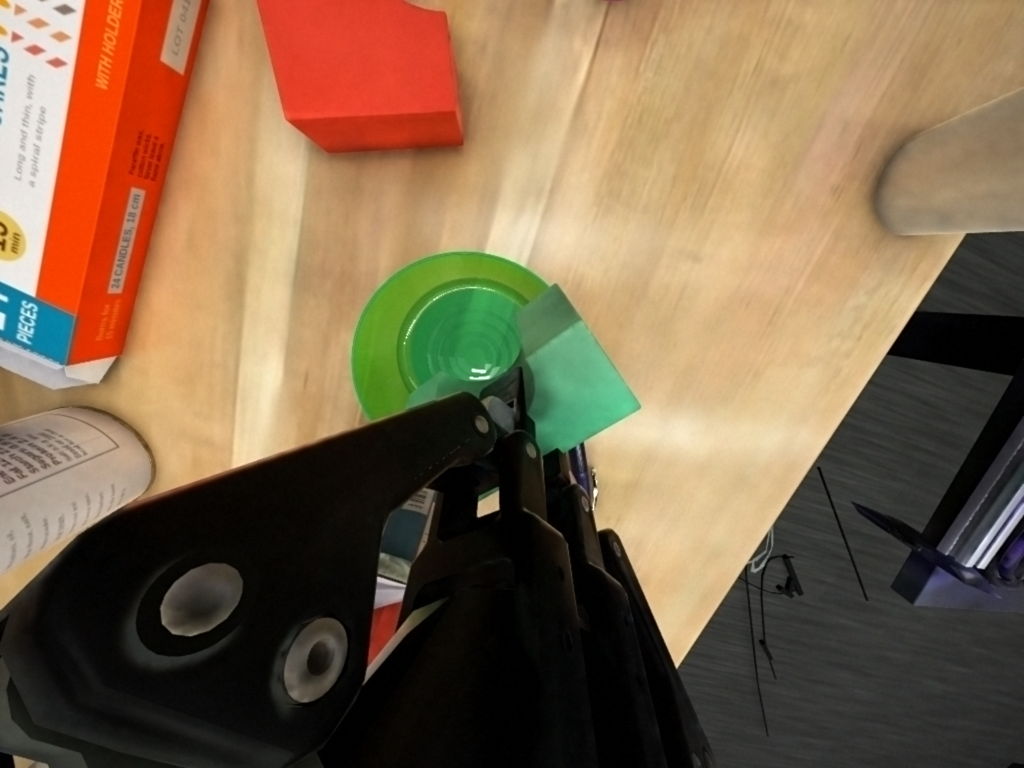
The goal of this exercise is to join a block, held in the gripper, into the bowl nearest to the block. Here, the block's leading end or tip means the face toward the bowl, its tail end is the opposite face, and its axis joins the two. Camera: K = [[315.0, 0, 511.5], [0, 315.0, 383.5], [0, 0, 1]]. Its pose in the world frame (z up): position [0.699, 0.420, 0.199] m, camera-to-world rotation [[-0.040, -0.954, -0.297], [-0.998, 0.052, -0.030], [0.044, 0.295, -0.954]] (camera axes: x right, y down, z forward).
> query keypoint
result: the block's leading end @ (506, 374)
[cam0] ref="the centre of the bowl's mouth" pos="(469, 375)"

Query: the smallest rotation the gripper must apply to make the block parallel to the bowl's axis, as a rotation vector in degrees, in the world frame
[-1, 16, 0]
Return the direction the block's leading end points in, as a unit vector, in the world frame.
[0.27, 0.01, -0.96]
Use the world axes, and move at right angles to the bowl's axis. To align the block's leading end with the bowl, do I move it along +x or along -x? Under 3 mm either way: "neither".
-x
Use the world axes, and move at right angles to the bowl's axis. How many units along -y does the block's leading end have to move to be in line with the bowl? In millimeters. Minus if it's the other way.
-18
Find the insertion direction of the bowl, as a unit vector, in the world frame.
[0.00, 0.00, -1.00]
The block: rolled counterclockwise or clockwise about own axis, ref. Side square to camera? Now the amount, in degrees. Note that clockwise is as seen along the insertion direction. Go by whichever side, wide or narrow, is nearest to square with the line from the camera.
Counterclockwise, 33°
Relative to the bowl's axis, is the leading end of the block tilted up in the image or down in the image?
Up
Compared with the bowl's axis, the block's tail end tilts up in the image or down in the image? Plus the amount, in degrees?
Down, 15°
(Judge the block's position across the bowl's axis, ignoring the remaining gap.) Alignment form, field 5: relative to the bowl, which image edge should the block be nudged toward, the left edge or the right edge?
Left edge
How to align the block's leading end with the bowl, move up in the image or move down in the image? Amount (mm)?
Down, 9 mm
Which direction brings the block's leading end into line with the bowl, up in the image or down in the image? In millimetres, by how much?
Down, 9 mm
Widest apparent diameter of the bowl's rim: 229 px
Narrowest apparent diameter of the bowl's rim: 216 px
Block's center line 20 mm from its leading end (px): (509, 402)
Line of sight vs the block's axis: 31°
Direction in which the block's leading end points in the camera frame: [-0.07, -0.54, 0.84]
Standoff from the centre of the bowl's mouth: 32 mm
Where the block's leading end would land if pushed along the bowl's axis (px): (504, 357)
